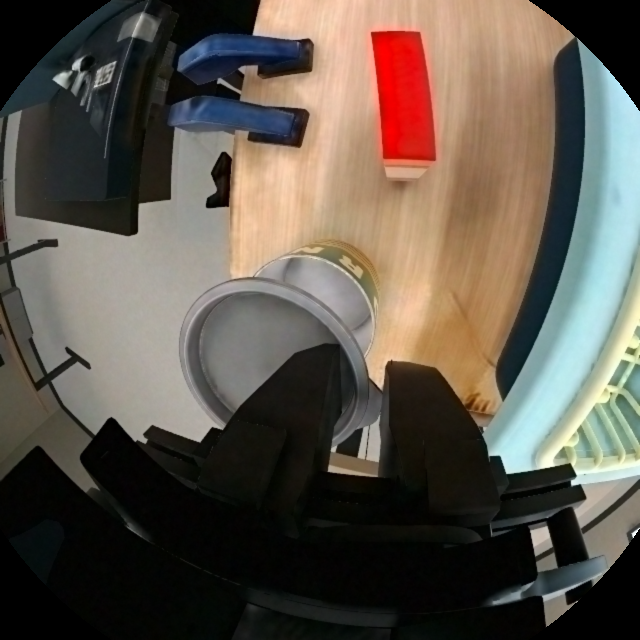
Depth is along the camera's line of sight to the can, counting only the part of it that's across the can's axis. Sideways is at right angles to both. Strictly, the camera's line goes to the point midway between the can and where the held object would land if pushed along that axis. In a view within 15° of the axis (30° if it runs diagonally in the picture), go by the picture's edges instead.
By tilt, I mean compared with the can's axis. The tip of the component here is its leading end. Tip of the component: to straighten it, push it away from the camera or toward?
Toward
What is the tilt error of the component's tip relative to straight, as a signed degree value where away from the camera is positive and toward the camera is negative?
+6°
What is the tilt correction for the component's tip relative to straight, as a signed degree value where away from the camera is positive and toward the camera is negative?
-6°
